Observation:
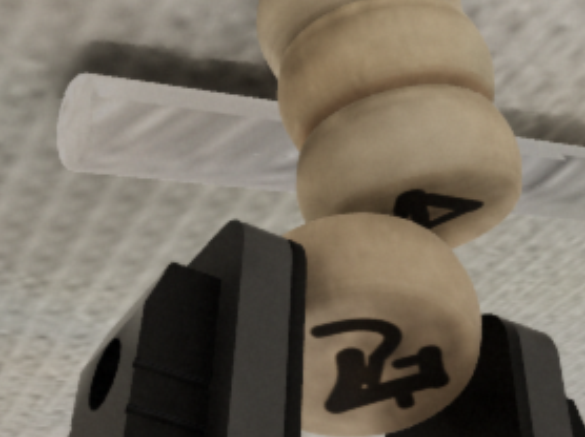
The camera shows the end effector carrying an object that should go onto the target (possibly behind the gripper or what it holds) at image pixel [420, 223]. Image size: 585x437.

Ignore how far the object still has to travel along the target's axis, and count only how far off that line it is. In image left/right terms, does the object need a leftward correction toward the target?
No
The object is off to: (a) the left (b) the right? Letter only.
a
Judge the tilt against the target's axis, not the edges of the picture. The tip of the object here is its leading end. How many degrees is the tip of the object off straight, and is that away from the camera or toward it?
22°, away from the camera
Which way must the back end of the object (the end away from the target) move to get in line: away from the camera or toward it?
Away from the camera
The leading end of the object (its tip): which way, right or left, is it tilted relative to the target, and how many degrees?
Right, 4°
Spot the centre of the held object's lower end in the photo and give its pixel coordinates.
(351, 286)
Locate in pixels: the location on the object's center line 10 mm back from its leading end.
(361, 361)
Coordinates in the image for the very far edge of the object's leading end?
(369, 356)
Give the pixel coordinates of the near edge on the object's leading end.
(331, 207)
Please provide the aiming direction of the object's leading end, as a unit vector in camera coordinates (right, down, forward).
[-0.07, -0.59, 0.80]
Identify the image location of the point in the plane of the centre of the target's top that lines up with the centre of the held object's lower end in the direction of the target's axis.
(340, 240)
